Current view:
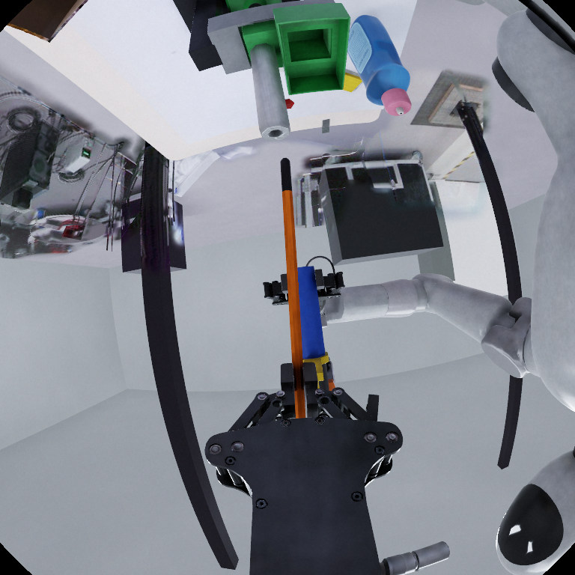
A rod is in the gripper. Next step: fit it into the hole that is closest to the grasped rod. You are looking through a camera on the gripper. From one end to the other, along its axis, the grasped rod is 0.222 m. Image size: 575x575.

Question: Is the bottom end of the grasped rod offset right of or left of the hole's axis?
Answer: right

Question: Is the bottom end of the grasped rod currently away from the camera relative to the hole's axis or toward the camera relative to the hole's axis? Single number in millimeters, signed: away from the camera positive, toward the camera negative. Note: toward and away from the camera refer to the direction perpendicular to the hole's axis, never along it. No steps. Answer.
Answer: -5.8

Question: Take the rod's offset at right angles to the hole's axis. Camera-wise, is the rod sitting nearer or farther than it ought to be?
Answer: nearer

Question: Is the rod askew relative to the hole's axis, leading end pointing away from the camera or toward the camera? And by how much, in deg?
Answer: away, 2.9°

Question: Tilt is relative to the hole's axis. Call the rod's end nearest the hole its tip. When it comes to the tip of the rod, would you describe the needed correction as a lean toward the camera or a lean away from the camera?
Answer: Toward

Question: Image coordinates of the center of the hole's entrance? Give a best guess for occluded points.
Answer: (275, 134)

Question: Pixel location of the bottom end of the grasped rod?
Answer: (284, 158)

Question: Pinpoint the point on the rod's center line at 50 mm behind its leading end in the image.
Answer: (289, 222)

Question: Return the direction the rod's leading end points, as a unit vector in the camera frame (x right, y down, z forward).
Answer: [-0.06, -1.00, 0.07]

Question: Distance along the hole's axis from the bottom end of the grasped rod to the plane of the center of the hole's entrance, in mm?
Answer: 27.6 mm

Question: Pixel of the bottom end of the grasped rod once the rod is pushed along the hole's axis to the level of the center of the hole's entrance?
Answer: (280, 129)
